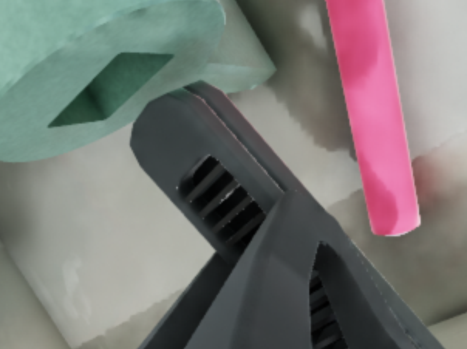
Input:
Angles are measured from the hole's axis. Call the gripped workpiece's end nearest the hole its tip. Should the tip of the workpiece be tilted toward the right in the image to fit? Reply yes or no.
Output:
yes

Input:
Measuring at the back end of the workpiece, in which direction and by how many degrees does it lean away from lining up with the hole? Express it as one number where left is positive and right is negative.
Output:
-10°

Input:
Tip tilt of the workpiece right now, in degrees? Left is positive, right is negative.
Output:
+10°

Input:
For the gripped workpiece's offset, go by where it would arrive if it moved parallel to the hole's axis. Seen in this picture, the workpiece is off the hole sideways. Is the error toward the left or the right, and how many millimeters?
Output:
Toward the right, 7.1 mm

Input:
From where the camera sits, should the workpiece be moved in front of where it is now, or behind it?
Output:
in front

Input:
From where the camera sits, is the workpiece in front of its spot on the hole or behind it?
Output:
behind

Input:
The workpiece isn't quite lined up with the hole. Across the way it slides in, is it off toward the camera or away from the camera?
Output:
away
